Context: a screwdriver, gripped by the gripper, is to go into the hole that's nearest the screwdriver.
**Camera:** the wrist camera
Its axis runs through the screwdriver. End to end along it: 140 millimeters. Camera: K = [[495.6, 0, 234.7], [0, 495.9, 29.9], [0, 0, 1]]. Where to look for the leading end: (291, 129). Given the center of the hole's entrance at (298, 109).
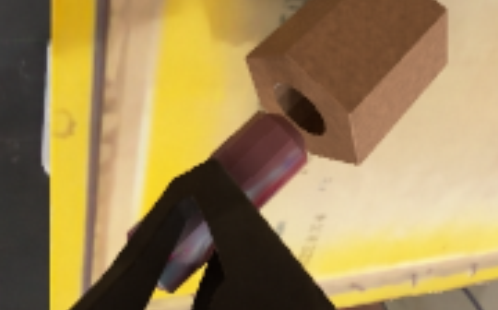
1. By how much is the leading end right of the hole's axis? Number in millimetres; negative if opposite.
2.5
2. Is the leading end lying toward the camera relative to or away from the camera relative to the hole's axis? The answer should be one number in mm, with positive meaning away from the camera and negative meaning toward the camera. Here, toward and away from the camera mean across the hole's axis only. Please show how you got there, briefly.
Leading end at (291, 129), hole at (298, 109)
Gap along the axis ≈ 9.4 mm
Pushed straight in, it lands at (311, 108)
Its miss has a component of 9.6 px toward the camera
Scale that way ≈ 1.32 px/mm
Offset = 9.6 / 1.32 = 7.3 mm
Final answer: -7.3
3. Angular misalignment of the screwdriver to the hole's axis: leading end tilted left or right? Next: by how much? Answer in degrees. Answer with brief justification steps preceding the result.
Leading end at (291, 129)
30 mm back along its center line: (214, 201)
If it were straight, that would be at (218, 202)
The difference has a component of 3.6 px left
At about 3.73 px/mm, that's 3.6 / 3.73 = 1.0 mm
Its tail end leans asin(1.0 / 30) = 2° that way, so its leading end points right
Final answer: 2° right
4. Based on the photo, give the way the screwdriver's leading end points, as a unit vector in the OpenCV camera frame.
[0.74, -0.61, 0.28]
